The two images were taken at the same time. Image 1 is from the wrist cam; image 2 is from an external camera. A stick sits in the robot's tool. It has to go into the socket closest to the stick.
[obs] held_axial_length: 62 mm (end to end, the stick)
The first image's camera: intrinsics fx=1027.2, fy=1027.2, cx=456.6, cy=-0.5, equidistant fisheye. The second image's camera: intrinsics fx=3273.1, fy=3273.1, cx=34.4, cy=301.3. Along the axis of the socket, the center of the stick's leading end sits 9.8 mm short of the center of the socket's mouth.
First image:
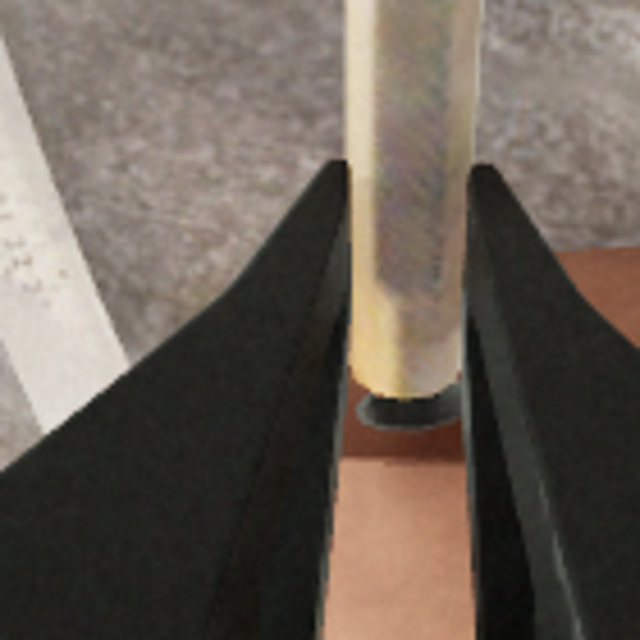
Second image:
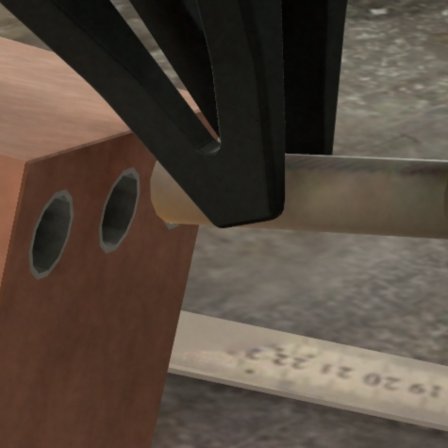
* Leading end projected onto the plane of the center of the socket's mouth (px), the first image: (415, 430)
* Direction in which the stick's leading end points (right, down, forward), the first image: [-0.04, 0.93, 0.36]
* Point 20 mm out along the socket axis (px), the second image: (216, 239)
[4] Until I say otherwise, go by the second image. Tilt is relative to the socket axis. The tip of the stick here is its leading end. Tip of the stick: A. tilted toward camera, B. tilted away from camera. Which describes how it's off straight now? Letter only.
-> B
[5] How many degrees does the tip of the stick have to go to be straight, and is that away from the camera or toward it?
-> 16°, toward the camera
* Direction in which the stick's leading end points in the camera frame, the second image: [-0.79, -0.06, 0.61]
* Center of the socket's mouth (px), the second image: (119, 209)
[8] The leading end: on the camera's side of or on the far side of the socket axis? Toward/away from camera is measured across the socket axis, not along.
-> Camera's side
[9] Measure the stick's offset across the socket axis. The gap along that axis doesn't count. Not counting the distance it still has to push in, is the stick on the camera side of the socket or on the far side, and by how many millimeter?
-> On the camera side, 4 mm.
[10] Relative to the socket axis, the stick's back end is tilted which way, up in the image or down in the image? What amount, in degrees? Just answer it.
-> 11° up
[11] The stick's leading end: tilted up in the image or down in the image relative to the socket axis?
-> Down
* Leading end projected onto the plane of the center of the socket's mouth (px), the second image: (124, 171)
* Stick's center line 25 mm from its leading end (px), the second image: (285, 191)
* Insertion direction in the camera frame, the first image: [0.12, 0.99, 0.06]
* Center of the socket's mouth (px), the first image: (417, 403)
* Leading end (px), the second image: (171, 185)
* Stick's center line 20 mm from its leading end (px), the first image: (407, 231)
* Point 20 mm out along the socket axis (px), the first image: (398, 266)
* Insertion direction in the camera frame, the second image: [-0.88, -0.29, 0.37]
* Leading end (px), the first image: (405, 362)
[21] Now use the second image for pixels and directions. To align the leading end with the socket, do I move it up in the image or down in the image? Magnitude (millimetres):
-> 7 mm down
